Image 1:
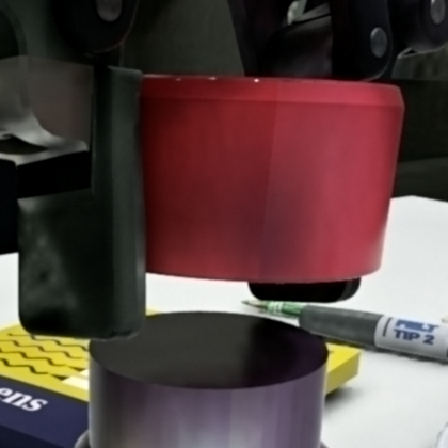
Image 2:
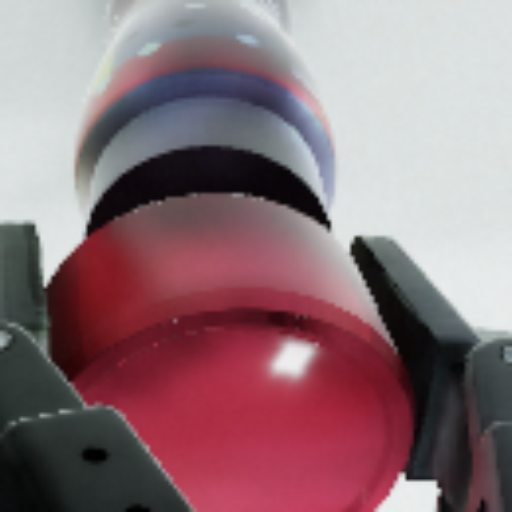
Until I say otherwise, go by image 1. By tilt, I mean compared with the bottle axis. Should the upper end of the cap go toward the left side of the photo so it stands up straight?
Yes

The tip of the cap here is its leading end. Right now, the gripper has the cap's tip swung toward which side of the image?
Left

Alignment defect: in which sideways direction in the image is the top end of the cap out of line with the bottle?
Right

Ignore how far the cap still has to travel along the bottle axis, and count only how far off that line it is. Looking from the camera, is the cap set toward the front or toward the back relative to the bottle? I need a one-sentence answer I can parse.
It is set toward the front.

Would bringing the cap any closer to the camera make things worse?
Yes

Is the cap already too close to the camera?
Yes

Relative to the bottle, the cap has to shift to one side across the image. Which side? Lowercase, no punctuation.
left

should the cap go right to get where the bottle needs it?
no

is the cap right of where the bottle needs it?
yes

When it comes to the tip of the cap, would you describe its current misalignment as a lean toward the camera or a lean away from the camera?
Toward
